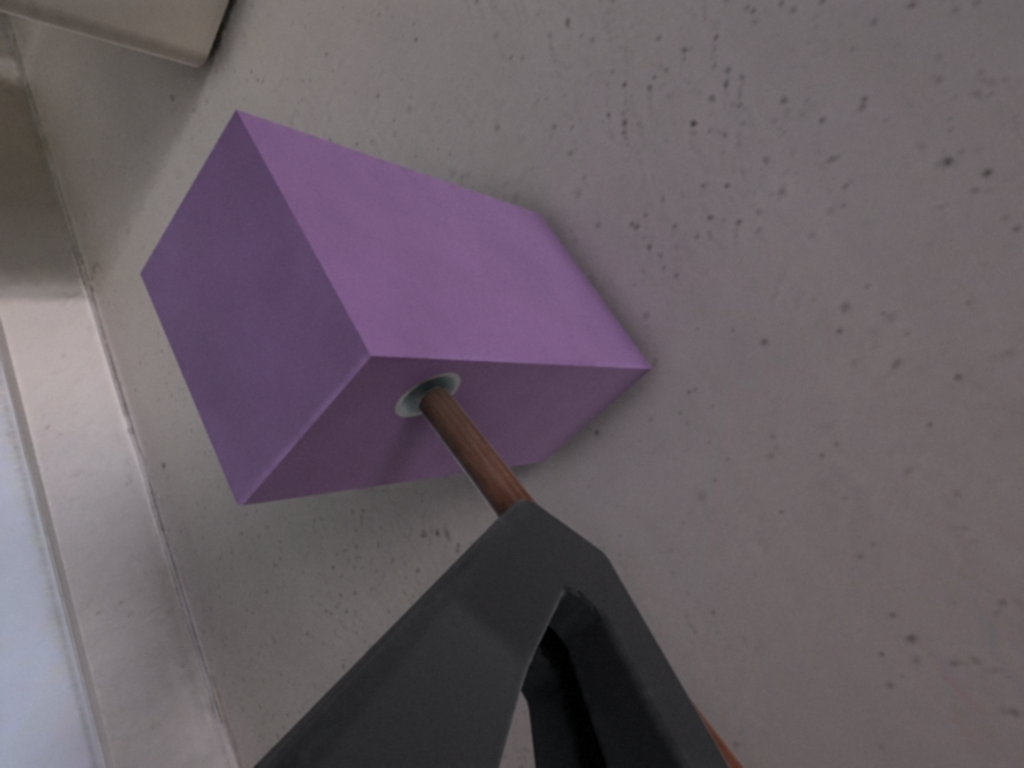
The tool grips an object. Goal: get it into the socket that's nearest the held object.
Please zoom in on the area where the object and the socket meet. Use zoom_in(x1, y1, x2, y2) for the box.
zoom_in(340, 320, 520, 500)
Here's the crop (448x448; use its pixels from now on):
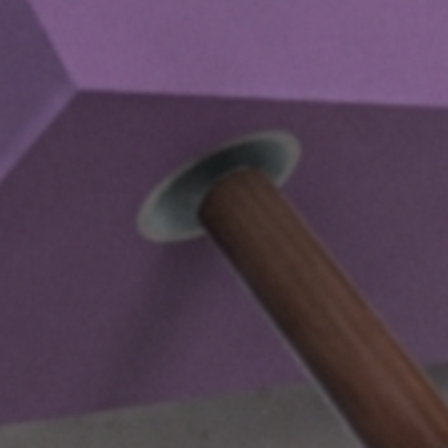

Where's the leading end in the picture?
[224, 188]

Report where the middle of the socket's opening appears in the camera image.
[220, 187]

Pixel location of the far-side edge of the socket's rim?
[235, 213]

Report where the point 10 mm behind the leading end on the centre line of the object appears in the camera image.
[327, 323]

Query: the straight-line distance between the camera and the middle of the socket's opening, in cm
10.4 cm

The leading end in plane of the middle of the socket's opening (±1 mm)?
yes

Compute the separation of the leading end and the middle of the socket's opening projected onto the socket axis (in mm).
0.5

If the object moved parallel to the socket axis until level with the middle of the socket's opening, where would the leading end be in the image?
[220, 180]

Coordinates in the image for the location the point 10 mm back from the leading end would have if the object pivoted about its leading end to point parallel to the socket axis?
[307, 334]

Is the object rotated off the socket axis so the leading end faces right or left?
left

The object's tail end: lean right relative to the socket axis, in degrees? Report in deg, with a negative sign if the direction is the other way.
7

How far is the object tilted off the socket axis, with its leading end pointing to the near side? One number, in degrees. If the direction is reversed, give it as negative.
2

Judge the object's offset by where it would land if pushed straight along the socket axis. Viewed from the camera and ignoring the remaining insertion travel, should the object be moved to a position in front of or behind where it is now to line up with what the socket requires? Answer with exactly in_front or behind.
behind
